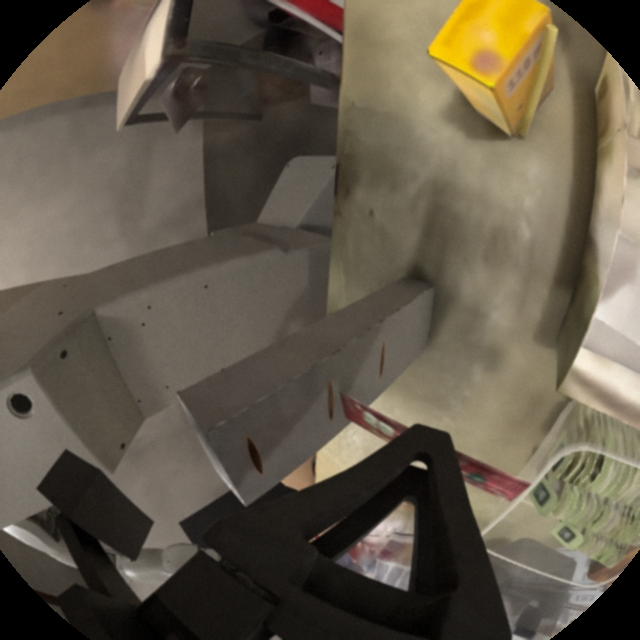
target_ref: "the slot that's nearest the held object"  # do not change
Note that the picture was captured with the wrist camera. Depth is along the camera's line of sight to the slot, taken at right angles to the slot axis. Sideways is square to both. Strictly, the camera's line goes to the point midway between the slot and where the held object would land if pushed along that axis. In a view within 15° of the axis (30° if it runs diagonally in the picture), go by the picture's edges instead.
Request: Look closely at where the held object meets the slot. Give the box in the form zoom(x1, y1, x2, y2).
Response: zoom(270, 330, 490, 550)
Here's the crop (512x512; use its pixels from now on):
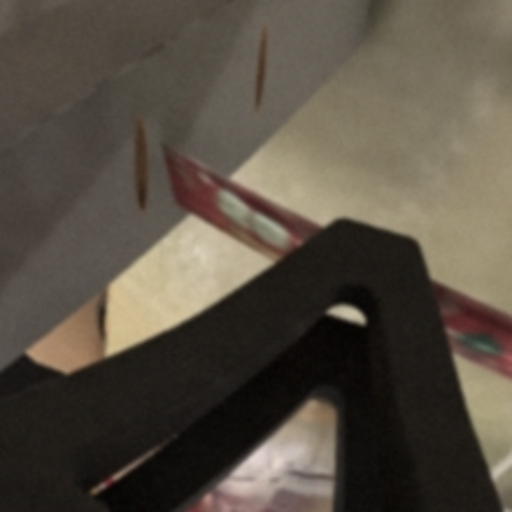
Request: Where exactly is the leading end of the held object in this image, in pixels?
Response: (167, 175)
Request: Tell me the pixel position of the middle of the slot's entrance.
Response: (141, 168)
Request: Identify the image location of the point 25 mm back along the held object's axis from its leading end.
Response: (274, 234)
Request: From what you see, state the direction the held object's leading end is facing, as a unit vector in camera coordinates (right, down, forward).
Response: [-0.74, -0.29, 0.61]
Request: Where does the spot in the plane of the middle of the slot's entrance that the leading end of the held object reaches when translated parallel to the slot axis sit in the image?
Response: (145, 162)
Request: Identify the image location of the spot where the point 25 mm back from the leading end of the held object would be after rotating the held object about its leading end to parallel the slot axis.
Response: (273, 233)
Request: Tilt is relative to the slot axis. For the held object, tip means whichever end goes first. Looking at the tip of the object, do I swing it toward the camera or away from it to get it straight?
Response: Away
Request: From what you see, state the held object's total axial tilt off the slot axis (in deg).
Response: 2°
